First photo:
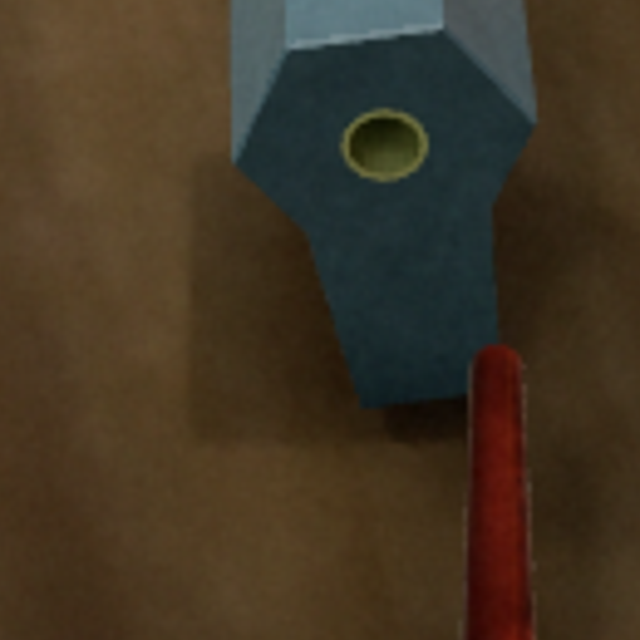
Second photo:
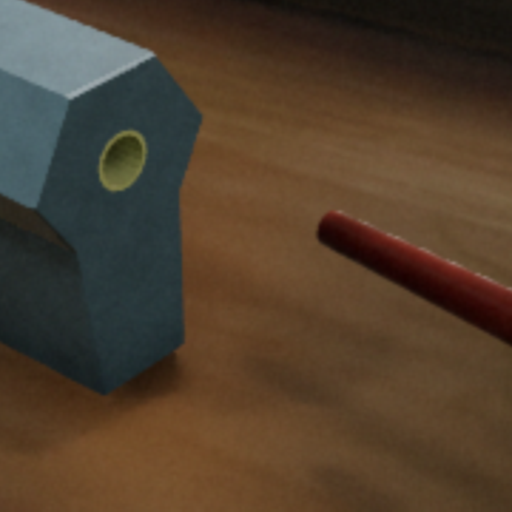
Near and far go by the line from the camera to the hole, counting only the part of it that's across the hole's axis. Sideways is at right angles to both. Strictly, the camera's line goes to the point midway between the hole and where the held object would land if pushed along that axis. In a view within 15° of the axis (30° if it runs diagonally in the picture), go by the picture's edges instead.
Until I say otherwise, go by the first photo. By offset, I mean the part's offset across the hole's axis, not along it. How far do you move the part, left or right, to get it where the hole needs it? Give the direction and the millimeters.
6 mm left
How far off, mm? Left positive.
-6 mm
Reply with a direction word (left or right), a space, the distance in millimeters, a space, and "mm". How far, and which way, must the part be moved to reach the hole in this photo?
left 6 mm
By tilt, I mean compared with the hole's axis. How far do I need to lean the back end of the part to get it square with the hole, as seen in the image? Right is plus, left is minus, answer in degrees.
4°
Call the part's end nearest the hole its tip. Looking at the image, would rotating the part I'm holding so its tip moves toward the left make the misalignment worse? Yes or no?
No
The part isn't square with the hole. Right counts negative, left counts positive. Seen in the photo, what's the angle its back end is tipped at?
4°
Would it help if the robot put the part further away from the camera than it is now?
No
